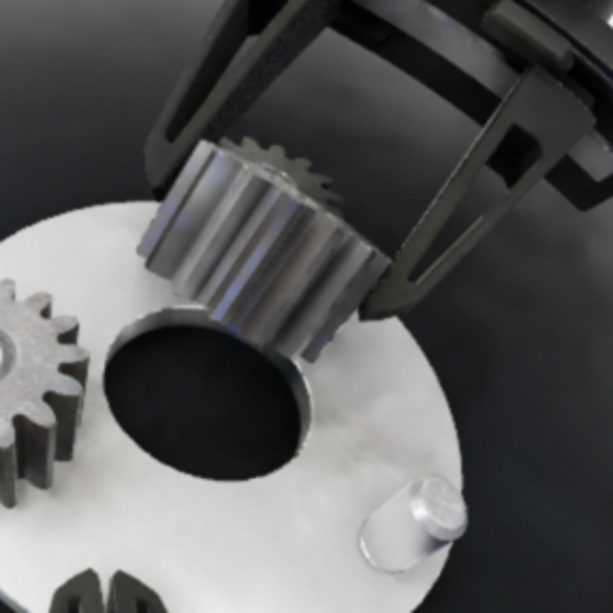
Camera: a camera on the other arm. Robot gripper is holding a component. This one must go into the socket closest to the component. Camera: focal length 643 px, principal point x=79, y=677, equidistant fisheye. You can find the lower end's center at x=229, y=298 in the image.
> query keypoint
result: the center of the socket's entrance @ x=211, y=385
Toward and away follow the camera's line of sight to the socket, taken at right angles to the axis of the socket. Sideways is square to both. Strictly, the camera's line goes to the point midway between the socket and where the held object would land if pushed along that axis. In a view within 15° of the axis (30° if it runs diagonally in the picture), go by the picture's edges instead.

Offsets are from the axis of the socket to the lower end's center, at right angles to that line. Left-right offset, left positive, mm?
3.6 mm
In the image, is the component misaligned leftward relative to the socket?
Yes
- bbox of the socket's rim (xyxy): [102, 306, 311, 480]
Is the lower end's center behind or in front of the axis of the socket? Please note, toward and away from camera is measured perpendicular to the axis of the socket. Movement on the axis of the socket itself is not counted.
behind
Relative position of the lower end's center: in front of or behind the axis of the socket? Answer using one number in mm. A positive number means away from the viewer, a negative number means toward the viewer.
2.9
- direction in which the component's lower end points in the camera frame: [-0.41, 0.51, 0.75]
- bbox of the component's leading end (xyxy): [136, 244, 315, 363]
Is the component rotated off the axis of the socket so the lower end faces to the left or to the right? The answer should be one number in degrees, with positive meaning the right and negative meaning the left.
-10
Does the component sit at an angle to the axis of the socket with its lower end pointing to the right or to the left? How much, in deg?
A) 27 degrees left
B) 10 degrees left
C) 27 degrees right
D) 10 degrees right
B
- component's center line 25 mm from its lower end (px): x=296, y=200
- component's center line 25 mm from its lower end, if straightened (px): x=266, y=208
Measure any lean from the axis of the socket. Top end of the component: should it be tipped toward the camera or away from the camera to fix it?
toward
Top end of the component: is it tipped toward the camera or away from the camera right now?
away
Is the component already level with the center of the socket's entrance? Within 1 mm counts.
no
